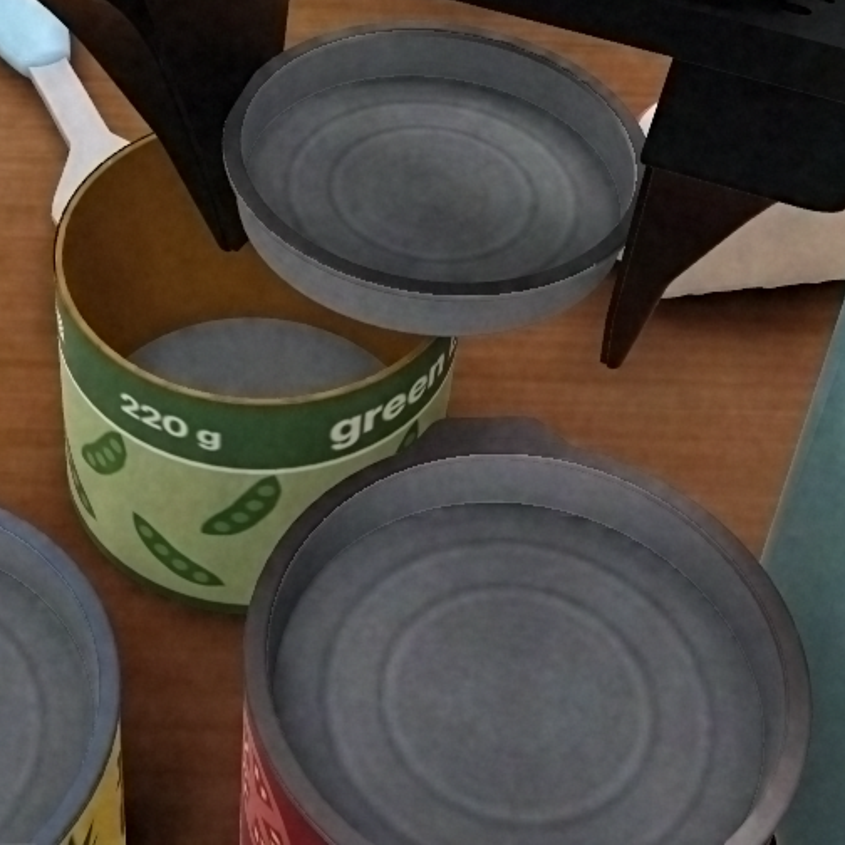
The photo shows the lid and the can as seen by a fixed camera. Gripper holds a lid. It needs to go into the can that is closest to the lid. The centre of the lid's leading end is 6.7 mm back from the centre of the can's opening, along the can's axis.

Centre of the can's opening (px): (260, 247)
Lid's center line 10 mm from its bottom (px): (437, 150)
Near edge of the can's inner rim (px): (243, 398)
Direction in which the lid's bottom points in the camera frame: [-0.05, 0.76, 0.65]
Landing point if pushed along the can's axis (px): (426, 232)
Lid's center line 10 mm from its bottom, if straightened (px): (435, 152)
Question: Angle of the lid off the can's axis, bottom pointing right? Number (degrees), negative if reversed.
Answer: -1
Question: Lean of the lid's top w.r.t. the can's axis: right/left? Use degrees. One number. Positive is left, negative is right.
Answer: -1
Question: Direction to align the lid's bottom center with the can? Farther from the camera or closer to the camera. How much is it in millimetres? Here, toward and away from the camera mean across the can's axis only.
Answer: 6 mm closer
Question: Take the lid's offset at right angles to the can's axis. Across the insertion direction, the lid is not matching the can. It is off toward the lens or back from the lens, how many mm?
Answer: Back from the lens, 6 mm.
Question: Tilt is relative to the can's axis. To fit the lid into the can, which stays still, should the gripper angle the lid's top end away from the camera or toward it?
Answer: Angle the top end 3 degrees toward the camera.
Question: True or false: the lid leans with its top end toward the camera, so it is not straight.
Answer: False
